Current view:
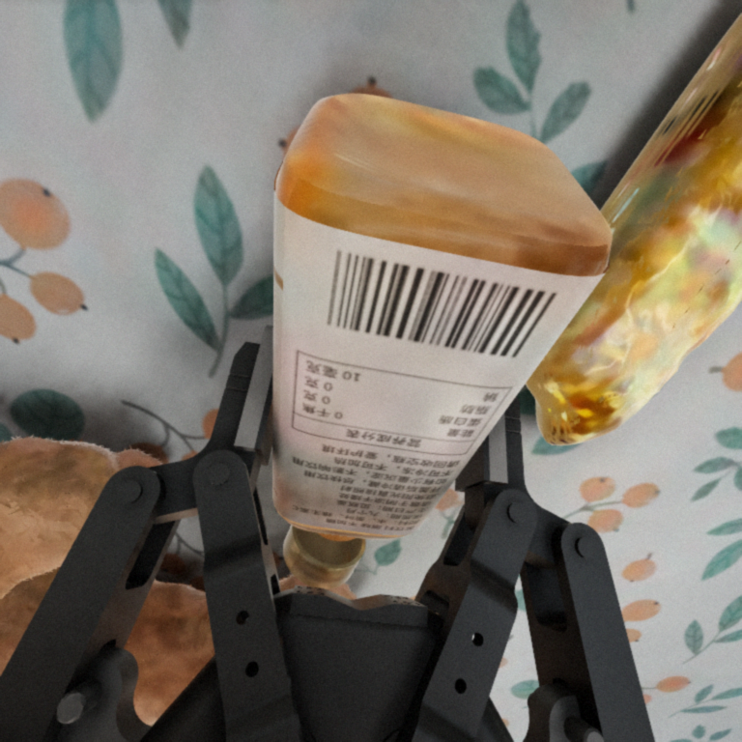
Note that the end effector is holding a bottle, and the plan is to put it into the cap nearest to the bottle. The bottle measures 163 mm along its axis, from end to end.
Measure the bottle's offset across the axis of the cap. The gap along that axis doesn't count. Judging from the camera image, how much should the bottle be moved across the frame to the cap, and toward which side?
2 mm toward the right

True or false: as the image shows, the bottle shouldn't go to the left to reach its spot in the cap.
True

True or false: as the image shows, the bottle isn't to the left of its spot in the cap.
False

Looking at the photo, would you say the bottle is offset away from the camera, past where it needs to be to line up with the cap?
No

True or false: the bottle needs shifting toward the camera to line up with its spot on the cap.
False

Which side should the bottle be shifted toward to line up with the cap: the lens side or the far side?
the far side

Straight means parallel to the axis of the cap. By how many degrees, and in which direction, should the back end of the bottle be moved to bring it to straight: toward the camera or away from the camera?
23°, away from the camera

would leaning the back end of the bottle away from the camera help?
yes

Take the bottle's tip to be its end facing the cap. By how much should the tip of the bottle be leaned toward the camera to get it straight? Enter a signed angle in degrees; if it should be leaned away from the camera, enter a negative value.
23°

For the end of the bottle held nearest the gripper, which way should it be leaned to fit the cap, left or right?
right

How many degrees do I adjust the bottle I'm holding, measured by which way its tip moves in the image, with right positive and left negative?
-4°

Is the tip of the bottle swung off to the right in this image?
Yes.
